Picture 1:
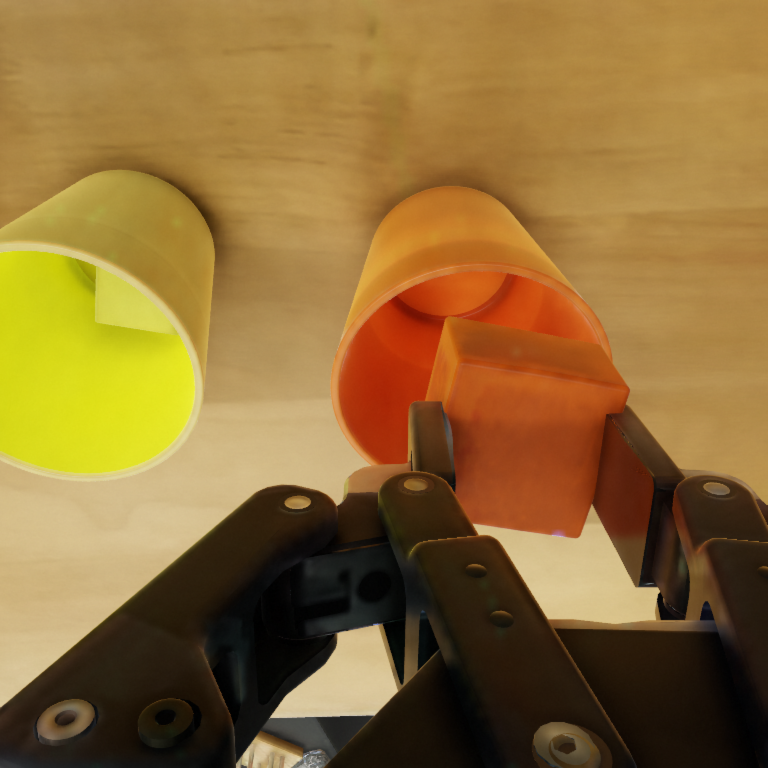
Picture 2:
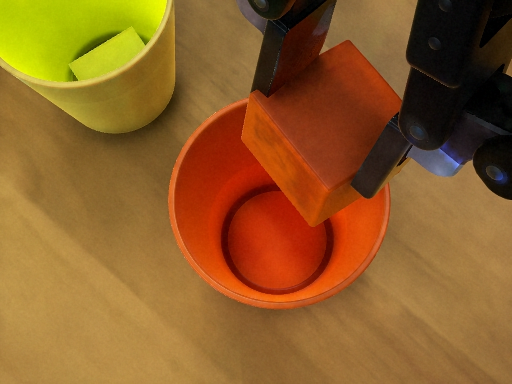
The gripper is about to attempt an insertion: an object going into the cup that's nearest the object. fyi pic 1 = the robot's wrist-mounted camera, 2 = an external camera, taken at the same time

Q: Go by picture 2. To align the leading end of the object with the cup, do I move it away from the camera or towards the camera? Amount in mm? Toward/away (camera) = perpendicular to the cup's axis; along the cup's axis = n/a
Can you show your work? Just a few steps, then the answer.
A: Picture 2: leading end at (320, 155), cup at (279, 196)
Picture 1: leading end at (504, 400), cup at (471, 390)
Let g be the gap along the axis, d the offset away from picture 2's camera, and s the offset to the right in picture 2
s ≈ 11.7 mm
In picture 2 it looks 13.5 mm out along the axis: 0.25 g + 0.96 d - 0.09 s = 13.5
In picture 1 it looks 3.6 mm out along the axis: 0.58 g - 0.75 d - 0.32 s = 3.6
Solving: g = 24.1 mm, d = 8.9 mm
Final answer: towards, 8.9 mm
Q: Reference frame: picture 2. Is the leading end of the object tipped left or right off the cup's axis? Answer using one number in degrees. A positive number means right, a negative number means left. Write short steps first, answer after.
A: Leading end at (320, 155)
20 mm back along its center line: (334, 124)
If it were straight, that would be at (325, 134)
The difference has a component of 7.9 px right
At about 3.46 px/mm, that's 7.9 / 3.46 = 2.3 mm
Its rear end leans asin(2.3 / 20) = 7° that way, so its leading end points left
Final answer: -7
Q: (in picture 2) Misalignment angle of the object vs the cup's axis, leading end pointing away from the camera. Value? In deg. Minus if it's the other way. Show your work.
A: Leading end at (320, 155)
20 mm back along its center line: (334, 124)
If it were straight, that would be at (325, 134)
The difference has a component of 11.9 px away from the camera
At about 3.25 px/mm, that's 11.9 / 3.25 = 3.7 mm
Its rear end leans asin(3.7 / 20) = 11° that way, so its leading end points towards the camera
Final answer: -11
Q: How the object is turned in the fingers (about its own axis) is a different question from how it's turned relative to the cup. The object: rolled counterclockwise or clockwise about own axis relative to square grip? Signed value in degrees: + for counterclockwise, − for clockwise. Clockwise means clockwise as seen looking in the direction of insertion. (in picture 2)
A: -10
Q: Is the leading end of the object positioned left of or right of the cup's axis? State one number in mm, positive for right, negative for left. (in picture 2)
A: +11.7
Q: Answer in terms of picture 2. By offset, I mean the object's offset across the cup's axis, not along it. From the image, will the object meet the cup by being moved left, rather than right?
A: Yes
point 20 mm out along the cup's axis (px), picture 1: (479, 435)
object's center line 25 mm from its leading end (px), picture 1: (521, 447)
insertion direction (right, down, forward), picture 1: [-0.01, -0.57, 0.82]
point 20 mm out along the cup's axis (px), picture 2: (279, 181)
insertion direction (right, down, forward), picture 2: [0.02, 0.26, 0.97]
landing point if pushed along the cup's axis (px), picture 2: (315, 176)
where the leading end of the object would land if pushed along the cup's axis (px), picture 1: (491, 347)
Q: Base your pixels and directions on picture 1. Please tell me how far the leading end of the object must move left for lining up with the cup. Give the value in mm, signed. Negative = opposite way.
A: +7.7
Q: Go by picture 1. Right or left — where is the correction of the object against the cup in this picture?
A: Left
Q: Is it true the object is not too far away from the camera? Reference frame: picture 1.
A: Yes
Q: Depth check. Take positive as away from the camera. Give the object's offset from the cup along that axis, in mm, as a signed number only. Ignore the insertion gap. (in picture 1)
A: -12.6
